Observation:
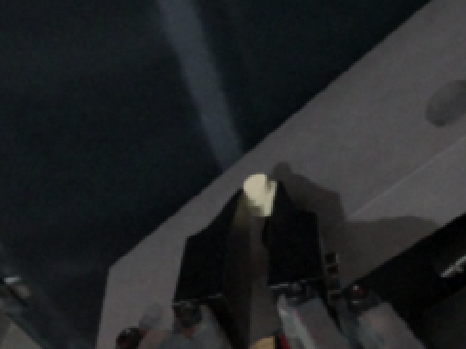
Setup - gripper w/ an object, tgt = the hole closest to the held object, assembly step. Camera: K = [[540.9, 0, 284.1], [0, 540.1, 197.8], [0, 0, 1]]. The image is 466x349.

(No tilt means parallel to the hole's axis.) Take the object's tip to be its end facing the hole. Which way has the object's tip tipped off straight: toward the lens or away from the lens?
Away from the lens, by 8°.
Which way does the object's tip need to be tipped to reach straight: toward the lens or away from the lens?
Toward the lens, by 8°.
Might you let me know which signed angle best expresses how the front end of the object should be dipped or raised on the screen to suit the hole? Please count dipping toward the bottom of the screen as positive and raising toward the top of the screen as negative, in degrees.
-21°
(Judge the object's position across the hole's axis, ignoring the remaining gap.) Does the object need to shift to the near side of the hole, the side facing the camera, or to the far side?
far
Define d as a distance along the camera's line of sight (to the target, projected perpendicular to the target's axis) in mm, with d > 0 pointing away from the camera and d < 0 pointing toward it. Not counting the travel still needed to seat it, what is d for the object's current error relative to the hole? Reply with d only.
-1.7
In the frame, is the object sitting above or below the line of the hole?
Above
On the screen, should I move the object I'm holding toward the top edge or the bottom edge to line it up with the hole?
bottom
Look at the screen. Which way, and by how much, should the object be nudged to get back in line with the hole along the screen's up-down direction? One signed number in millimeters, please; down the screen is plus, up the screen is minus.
+4.5 mm
